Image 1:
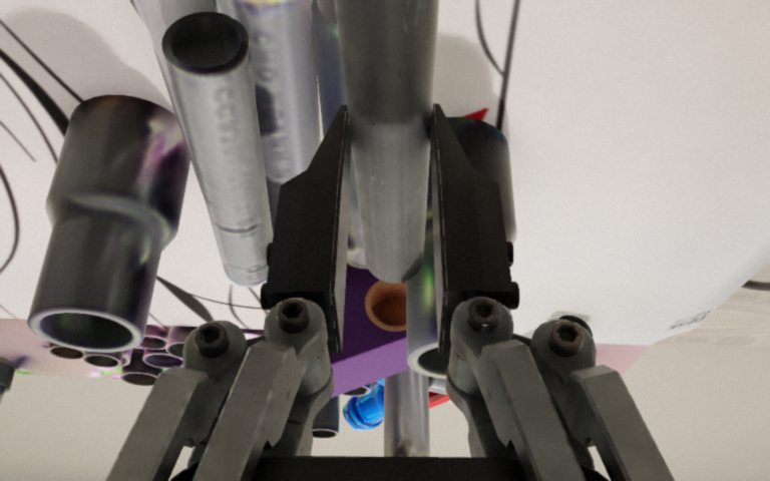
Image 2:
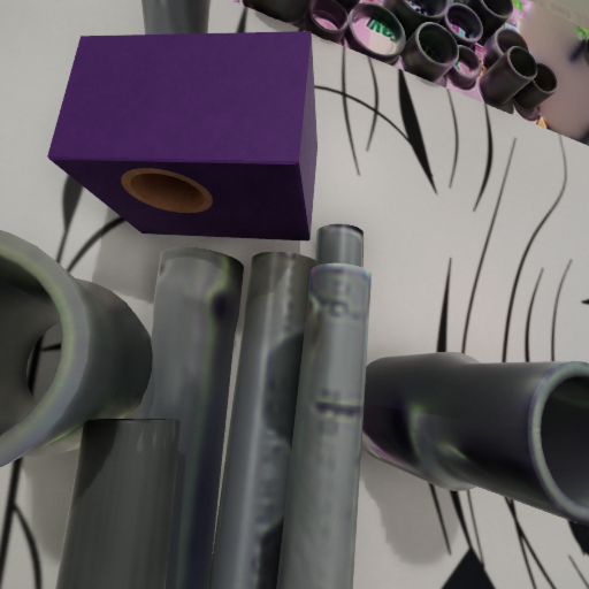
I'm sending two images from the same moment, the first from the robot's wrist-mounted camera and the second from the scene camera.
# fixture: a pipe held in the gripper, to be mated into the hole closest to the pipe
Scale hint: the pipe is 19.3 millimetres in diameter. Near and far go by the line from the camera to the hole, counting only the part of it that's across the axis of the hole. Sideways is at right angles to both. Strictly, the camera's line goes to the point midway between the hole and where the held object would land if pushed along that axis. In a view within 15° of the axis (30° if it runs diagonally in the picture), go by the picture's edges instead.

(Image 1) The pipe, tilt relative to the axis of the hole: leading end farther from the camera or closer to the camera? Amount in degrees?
Farther, 6 degrees
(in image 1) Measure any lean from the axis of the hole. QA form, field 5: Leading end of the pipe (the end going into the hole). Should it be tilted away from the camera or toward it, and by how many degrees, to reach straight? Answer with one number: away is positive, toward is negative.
-6°
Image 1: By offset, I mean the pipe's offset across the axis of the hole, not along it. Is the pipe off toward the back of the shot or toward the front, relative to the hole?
Toward the front
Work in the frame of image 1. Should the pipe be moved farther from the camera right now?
Yes
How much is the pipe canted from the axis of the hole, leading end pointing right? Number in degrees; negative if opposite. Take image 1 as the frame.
3
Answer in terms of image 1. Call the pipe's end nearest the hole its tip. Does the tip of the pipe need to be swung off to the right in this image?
No.
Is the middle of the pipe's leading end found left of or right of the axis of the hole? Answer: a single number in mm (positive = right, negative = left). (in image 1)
-2
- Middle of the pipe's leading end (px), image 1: (394, 256)
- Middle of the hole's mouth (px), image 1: (395, 303)
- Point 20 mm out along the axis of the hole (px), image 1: (397, 280)
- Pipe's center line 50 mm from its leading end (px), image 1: (392, 180)
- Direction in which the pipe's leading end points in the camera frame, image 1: [0.02, 0.43, 0.90]
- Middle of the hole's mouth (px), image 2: (168, 193)
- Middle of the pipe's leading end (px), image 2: (134, 419)
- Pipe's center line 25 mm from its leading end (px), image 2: (117, 553)
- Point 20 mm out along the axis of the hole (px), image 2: (156, 259)
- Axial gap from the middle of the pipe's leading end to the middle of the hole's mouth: 60 mm
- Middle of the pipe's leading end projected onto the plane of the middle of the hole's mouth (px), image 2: (178, 174)
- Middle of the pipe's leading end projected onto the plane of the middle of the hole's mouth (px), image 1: (387, 330)
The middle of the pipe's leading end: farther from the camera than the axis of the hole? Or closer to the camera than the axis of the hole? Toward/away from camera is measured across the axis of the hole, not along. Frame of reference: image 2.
Closer
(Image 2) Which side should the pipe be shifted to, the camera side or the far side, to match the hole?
The far side, 12 mm.
